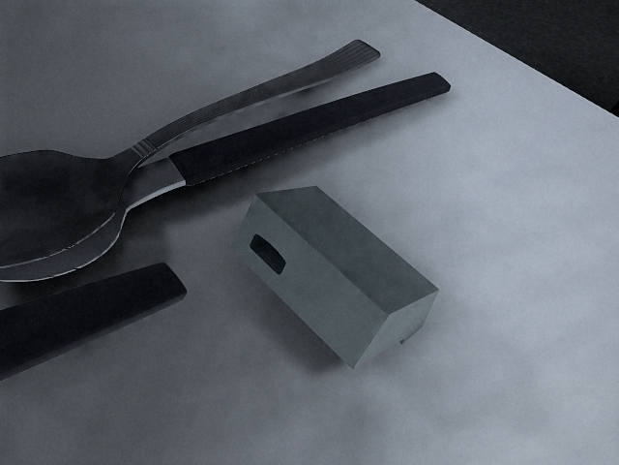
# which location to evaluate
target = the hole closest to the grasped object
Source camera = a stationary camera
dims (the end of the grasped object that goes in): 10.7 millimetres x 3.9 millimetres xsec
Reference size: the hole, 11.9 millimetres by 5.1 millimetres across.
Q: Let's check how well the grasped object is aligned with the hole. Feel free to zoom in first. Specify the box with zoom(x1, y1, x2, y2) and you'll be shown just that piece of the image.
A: zoom(0, 125, 340, 465)
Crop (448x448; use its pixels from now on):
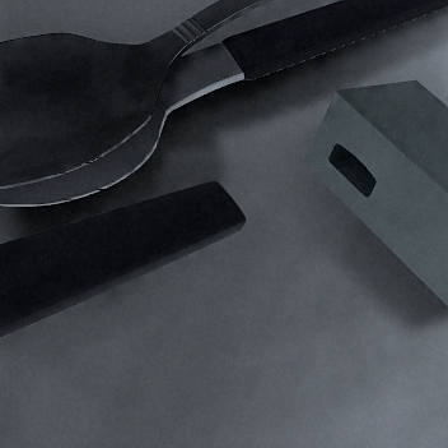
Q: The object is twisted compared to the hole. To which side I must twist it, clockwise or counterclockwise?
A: Counterclockwise
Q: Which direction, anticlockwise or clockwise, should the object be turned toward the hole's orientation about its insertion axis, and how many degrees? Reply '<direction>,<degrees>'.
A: anticlockwise,5
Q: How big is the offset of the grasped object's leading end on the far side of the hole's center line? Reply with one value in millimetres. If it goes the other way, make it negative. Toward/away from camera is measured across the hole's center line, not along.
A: 4.5
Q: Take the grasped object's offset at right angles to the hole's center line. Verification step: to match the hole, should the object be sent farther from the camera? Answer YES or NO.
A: NO
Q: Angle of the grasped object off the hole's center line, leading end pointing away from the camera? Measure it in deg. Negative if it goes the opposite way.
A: -8
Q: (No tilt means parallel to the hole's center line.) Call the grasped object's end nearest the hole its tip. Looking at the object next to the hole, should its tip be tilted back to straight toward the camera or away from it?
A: Its tip should be tilted back away from the camera.
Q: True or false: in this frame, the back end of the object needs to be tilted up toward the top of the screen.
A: True
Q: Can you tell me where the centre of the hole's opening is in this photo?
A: [352, 169]
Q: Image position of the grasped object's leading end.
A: [233, 202]
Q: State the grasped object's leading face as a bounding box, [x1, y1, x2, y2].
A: [216, 178, 250, 227]
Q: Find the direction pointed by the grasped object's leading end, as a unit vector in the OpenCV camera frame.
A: [0.68, -0.25, 0.69]
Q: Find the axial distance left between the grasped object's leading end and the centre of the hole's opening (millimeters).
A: 25.5 mm
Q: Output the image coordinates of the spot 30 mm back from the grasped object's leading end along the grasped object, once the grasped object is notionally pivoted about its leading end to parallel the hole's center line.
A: [62, 246]
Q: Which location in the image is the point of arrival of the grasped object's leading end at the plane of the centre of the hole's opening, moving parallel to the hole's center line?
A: [336, 176]
